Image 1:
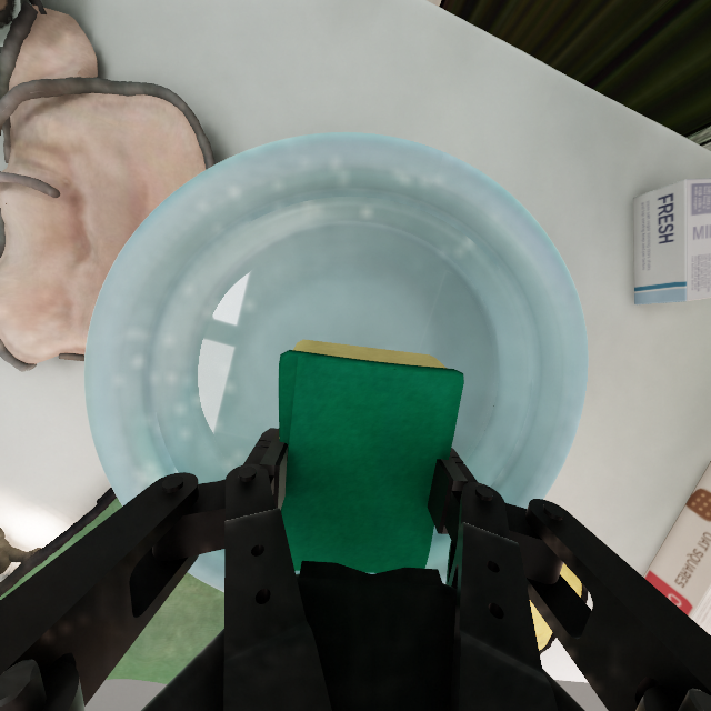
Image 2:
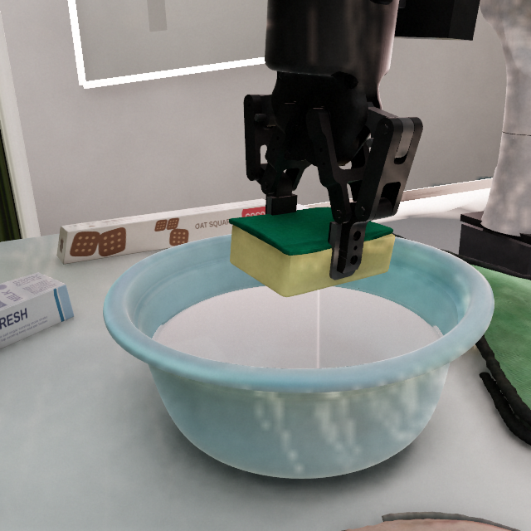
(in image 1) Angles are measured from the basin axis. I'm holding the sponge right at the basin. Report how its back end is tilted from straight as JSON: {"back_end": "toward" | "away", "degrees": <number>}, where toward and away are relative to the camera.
{"back_end": "away", "degrees": 2}

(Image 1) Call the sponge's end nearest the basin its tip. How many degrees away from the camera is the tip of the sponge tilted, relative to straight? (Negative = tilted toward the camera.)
-2°

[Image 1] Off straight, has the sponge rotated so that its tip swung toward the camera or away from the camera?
Toward the camera

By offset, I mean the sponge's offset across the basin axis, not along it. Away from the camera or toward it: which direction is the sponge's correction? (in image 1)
Toward the camera.

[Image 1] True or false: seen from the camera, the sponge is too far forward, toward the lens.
False

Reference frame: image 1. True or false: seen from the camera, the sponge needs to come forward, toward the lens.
True

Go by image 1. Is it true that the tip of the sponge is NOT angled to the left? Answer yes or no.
yes

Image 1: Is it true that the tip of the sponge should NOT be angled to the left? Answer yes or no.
no

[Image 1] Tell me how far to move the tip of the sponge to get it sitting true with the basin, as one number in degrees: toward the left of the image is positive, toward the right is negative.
7°

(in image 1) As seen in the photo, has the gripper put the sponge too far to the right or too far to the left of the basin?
It has put it too far to the left.

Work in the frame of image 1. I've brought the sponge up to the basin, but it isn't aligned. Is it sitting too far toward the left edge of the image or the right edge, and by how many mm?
The left edge, 4.9 mm

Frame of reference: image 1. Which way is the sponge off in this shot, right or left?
It's off to the left.
